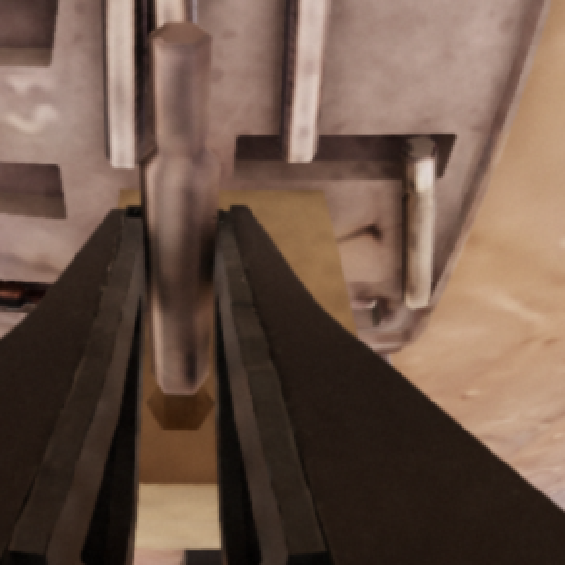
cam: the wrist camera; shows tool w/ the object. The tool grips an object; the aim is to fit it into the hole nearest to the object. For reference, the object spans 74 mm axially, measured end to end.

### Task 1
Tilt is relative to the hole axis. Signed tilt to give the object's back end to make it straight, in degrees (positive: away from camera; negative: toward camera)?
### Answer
-1.7°
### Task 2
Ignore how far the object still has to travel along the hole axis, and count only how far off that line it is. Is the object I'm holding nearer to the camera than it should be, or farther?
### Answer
It's nearer than it should be.
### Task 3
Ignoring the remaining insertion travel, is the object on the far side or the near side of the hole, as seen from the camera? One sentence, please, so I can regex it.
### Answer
It is on the near side.
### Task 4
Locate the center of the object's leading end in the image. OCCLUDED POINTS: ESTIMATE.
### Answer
(179, 375)
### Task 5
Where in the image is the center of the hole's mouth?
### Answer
(180, 403)
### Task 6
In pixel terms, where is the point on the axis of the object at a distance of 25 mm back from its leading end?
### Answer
(179, 296)
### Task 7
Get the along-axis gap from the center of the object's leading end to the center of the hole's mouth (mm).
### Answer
18
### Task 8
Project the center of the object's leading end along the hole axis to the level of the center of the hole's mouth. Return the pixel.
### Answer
(179, 416)
